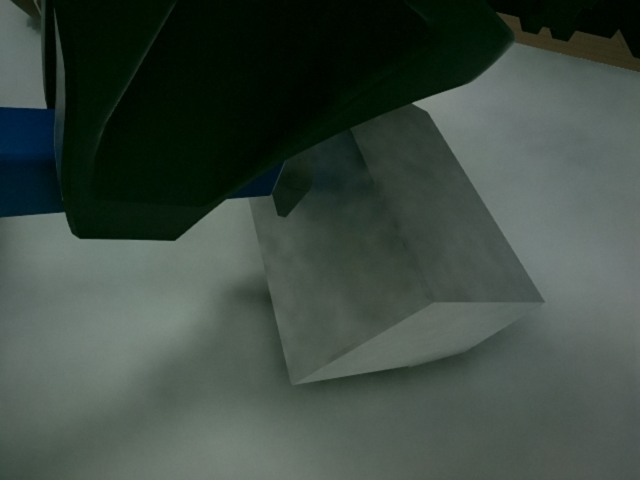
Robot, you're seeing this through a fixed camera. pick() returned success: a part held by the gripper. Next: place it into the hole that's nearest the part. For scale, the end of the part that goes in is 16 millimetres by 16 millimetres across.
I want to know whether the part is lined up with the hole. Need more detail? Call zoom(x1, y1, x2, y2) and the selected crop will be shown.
zoom(180, 90, 380, 290)
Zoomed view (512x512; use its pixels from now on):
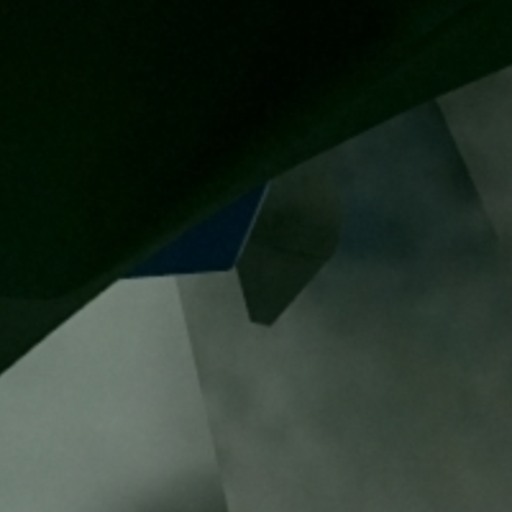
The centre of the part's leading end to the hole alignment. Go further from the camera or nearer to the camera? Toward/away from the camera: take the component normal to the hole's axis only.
nearer
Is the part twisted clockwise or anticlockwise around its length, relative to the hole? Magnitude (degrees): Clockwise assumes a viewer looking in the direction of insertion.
2° anticlockwise
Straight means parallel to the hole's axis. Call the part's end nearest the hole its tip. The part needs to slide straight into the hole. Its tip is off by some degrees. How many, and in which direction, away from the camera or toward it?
2 degrees, toward the camera.
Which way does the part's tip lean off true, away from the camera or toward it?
Toward
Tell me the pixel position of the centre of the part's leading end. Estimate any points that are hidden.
(239, 172)
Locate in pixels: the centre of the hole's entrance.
(280, 223)
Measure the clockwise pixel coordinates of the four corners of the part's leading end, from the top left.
(234, 69), (286, 171), (243, 271), (199, 173)
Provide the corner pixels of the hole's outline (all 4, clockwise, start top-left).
(304, 100), (351, 233), (256, 343), (221, 215)
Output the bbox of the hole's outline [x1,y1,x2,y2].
[221, 100, 351, 343]
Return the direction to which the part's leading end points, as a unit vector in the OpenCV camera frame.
[0.84, -0.14, 0.53]
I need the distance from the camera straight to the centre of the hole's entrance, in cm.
9.7 cm
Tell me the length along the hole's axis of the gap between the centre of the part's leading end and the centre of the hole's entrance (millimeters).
3
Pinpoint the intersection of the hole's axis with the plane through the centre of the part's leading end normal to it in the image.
(252, 216)
